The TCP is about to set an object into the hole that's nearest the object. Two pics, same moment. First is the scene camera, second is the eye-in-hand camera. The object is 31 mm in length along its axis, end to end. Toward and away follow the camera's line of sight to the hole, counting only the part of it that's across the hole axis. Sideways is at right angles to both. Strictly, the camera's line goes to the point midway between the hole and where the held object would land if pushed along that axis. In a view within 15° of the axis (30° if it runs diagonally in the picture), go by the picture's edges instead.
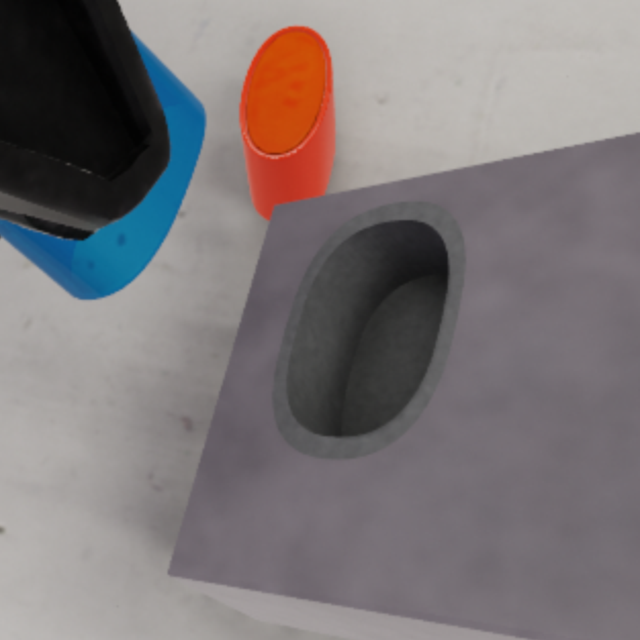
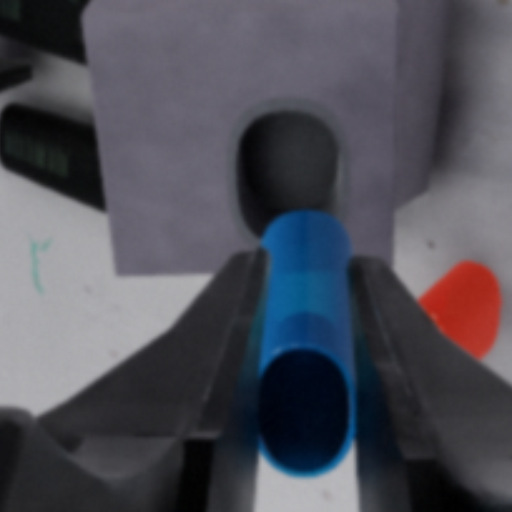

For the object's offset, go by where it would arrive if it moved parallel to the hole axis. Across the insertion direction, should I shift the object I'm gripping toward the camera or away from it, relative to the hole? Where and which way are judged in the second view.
I should shift it away from the camera.
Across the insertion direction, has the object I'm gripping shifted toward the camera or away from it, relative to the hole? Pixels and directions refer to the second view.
It has shifted toward the camera.
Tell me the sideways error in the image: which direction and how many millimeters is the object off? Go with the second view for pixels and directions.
Right, 3.6 mm
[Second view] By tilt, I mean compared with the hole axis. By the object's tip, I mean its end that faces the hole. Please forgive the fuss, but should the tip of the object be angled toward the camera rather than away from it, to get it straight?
No
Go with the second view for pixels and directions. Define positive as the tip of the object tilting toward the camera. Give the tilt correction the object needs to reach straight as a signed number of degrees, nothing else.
-2
